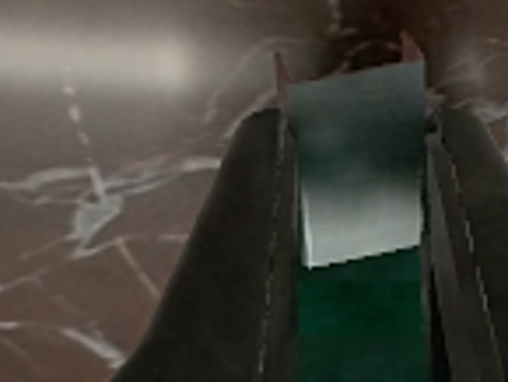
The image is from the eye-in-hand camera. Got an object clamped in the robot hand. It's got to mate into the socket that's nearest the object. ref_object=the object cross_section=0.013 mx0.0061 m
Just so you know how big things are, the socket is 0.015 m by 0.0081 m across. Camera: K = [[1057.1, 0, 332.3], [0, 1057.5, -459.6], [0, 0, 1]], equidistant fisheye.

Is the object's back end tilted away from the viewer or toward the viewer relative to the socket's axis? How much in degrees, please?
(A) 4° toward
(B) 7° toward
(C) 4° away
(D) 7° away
C
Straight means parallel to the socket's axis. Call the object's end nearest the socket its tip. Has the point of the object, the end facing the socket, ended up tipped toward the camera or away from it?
Toward the camera
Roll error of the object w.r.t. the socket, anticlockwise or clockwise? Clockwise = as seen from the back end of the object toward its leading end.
Anticlockwise
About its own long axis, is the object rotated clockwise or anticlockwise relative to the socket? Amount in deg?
15° anticlockwise
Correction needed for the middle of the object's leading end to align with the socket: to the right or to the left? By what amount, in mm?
0.1 mm left
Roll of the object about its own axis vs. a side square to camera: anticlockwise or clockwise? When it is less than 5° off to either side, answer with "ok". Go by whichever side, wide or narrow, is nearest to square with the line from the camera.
Anticlockwise
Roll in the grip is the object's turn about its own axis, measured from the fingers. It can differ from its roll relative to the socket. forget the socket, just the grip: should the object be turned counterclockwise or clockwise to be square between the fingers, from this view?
clockwise
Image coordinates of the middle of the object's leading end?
(360, 237)
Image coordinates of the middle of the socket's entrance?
(356, 307)
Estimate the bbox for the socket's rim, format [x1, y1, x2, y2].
[283, 279, 430, 334]
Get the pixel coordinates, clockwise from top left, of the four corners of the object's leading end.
(291, 231), (411, 207), (430, 241), (304, 268)
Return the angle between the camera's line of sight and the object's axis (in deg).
48
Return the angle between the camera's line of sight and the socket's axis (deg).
40
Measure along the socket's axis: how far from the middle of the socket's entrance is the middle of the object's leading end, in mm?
9.8 mm
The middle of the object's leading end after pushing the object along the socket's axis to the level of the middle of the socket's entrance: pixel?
(358, 296)
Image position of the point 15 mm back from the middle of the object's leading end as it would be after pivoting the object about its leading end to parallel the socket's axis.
(363, 131)
